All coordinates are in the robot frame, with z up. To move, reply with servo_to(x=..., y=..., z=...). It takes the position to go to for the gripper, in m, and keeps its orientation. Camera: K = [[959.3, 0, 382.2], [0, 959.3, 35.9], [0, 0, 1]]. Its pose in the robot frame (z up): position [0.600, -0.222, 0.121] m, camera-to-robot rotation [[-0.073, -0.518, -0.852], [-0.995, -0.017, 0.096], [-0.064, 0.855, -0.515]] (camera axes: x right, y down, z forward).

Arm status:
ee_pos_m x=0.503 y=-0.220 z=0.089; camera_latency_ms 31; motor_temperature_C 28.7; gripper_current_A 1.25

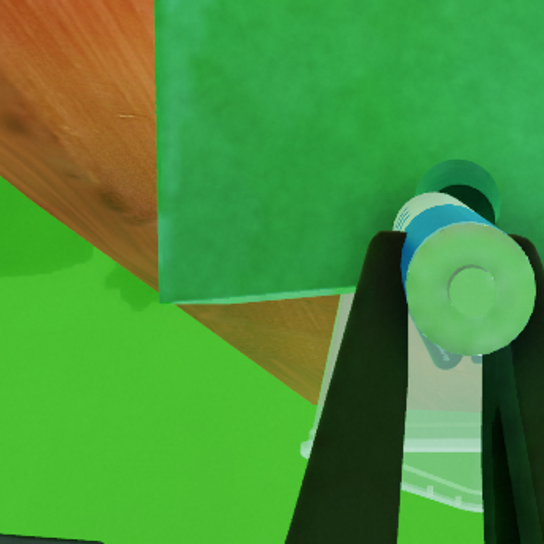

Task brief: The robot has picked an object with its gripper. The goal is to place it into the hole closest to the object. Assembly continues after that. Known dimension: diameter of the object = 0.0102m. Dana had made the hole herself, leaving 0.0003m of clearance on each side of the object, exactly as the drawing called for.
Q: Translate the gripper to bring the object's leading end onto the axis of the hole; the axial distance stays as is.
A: servo_to(x=0.504, y=-0.223, z=0.085)
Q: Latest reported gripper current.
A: 1.25 A
